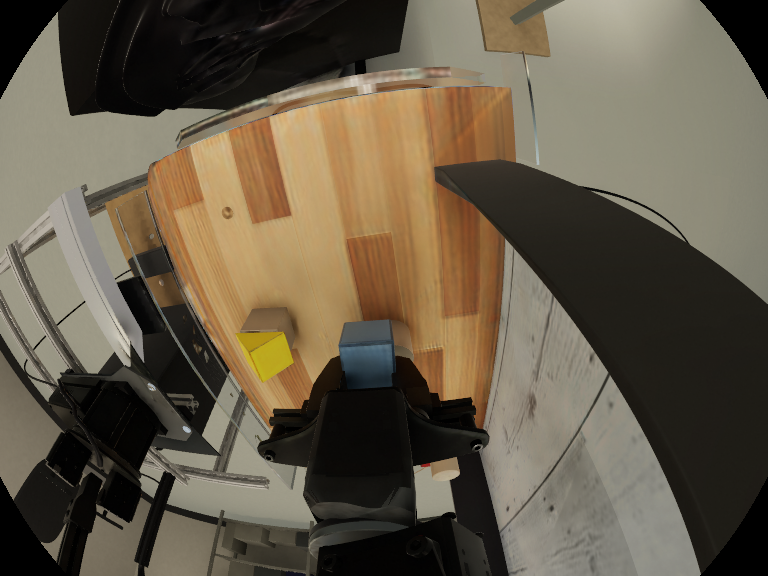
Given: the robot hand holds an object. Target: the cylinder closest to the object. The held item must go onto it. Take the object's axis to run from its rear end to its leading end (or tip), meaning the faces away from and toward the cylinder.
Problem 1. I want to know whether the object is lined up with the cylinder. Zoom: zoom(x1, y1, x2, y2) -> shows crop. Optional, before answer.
zoom(310, 280, 450, 420)
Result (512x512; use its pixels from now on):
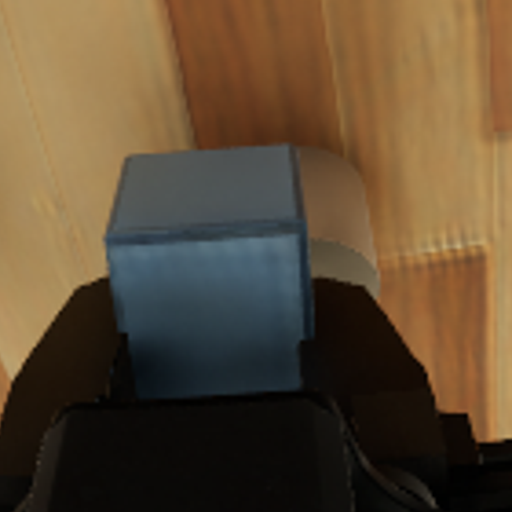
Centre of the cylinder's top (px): (306, 294)
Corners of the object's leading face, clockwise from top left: (122, 151), (297, 139), (317, 438), (165, 447)
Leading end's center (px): (226, 307)
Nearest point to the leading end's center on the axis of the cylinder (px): (312, 361)
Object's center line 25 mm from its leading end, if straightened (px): (227, 420)
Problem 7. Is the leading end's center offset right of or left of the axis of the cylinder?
Left
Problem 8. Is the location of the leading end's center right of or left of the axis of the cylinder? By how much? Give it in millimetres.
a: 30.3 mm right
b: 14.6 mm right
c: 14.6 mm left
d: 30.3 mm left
c
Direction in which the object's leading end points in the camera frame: [-0.03, -0.30, 0.95]
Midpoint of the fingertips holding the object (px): (226, 336)
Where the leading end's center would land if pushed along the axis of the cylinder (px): (225, 240)
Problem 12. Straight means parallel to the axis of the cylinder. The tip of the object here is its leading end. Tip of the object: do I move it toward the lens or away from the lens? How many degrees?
Toward the lens, 13°
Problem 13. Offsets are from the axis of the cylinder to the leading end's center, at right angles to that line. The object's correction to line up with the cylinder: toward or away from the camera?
Away
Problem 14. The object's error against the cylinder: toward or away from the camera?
Toward
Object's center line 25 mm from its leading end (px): (224, 394)
